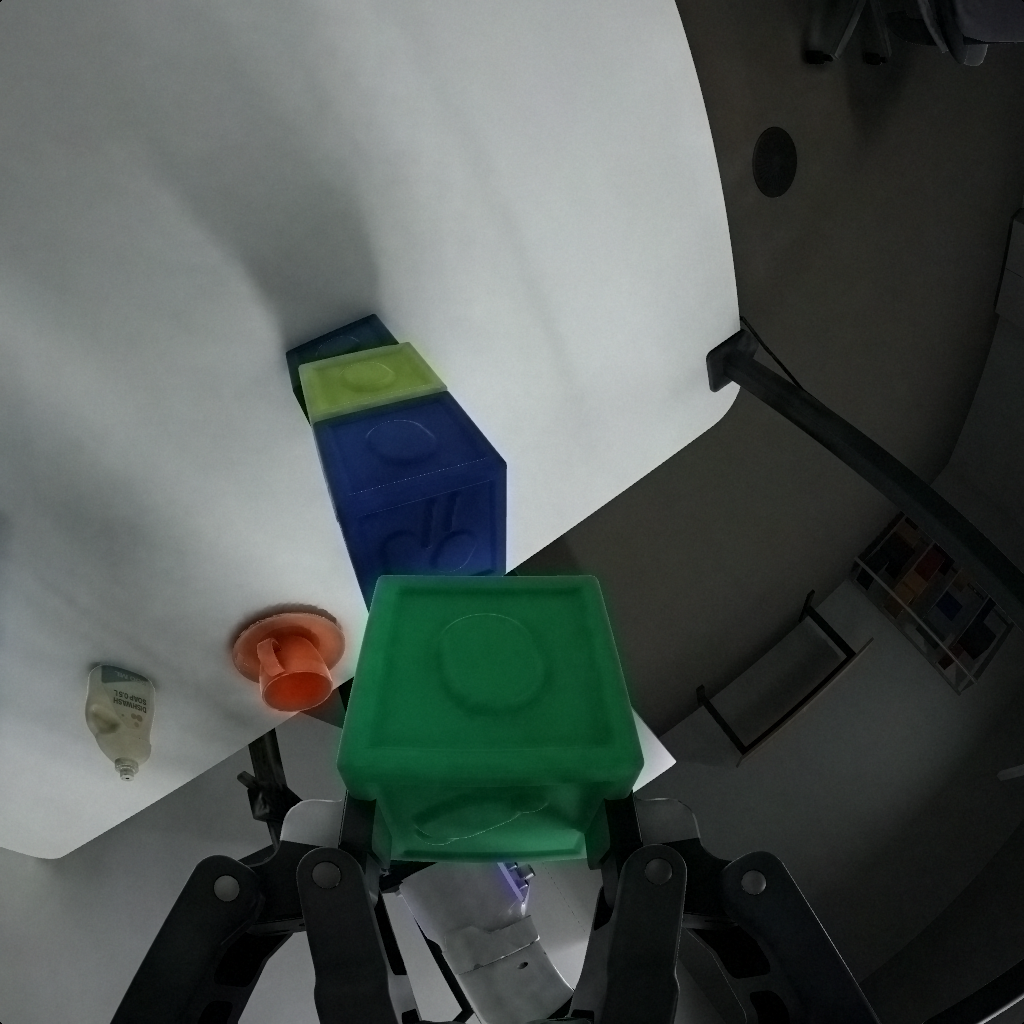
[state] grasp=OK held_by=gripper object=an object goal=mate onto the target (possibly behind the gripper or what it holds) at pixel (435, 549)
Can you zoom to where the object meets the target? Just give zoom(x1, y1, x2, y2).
zoom(80, 370, 710, 1000)
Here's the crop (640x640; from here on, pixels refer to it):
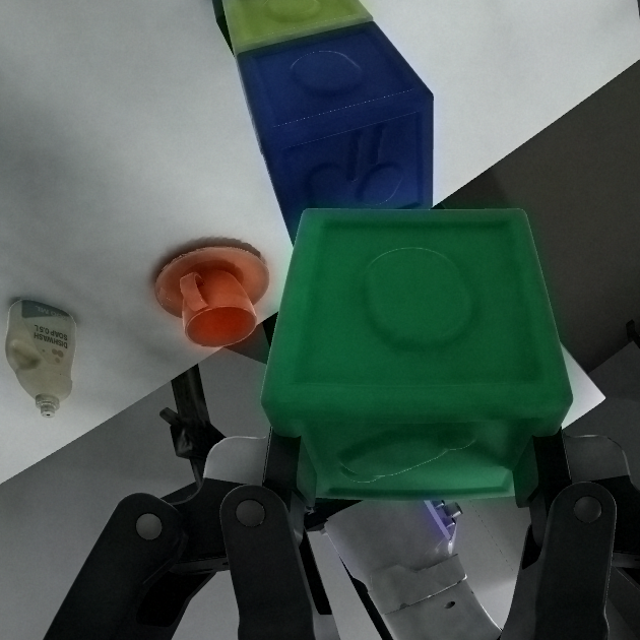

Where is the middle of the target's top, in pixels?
(360, 182)

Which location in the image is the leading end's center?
(413, 281)

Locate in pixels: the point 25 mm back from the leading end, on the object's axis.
(414, 357)

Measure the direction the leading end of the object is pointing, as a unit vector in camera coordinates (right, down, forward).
[-0.04, -0.54, 0.84]

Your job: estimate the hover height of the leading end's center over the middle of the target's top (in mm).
41

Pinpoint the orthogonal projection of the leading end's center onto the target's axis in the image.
(414, 280)

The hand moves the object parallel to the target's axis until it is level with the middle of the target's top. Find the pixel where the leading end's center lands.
(360, 182)

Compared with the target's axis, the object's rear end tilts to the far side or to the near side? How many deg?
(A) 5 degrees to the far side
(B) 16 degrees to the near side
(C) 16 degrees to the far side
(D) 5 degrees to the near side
B

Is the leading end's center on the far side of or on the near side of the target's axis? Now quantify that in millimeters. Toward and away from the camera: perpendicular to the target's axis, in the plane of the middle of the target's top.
0 mm

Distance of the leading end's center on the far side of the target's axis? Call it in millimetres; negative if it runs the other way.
0

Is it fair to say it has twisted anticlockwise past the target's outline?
No

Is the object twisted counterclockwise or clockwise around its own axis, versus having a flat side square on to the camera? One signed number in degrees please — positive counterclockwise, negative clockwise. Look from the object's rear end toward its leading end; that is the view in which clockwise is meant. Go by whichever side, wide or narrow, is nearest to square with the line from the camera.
0

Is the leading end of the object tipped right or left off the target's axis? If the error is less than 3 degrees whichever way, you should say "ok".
right
